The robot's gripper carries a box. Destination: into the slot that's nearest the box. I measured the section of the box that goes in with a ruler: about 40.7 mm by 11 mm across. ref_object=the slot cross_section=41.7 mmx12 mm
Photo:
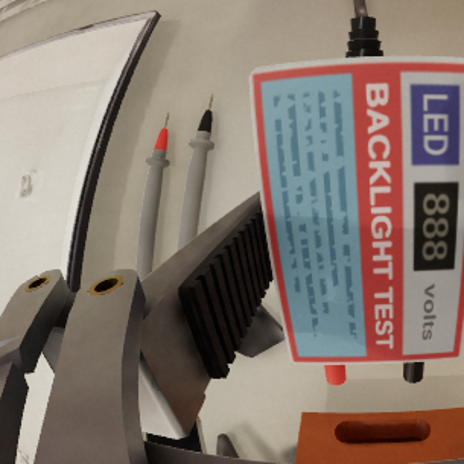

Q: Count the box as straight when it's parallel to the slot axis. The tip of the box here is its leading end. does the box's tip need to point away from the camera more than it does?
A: yes

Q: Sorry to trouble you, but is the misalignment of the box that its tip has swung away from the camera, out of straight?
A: No

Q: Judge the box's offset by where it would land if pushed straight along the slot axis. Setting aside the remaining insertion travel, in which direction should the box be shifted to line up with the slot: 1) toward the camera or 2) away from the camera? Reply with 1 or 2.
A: 1

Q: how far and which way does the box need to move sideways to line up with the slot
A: 2.8 mm right

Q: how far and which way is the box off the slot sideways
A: 2.8 mm left
